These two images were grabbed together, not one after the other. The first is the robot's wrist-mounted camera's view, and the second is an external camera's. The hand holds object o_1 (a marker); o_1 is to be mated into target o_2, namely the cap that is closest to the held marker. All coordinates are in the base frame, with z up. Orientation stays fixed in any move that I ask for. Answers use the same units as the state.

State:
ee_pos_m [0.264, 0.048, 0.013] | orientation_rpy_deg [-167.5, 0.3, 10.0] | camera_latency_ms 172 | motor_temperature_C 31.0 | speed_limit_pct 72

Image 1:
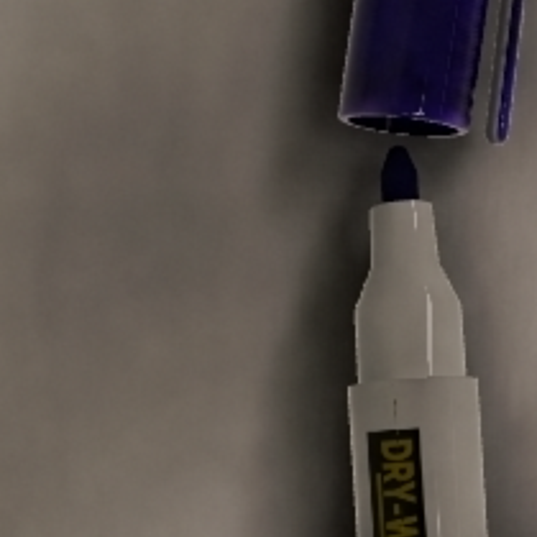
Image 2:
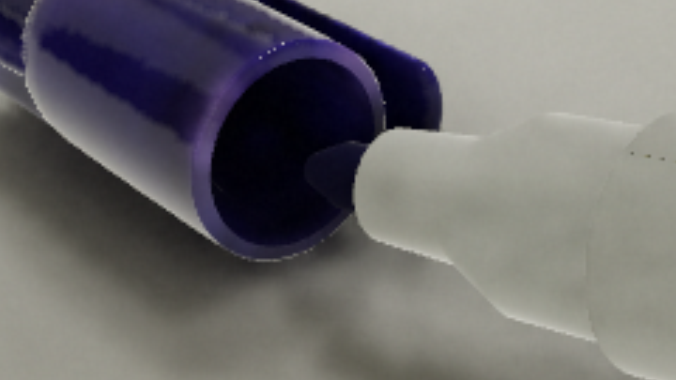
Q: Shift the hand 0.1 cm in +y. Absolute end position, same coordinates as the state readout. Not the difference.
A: [0.264, 0.049, 0.013]
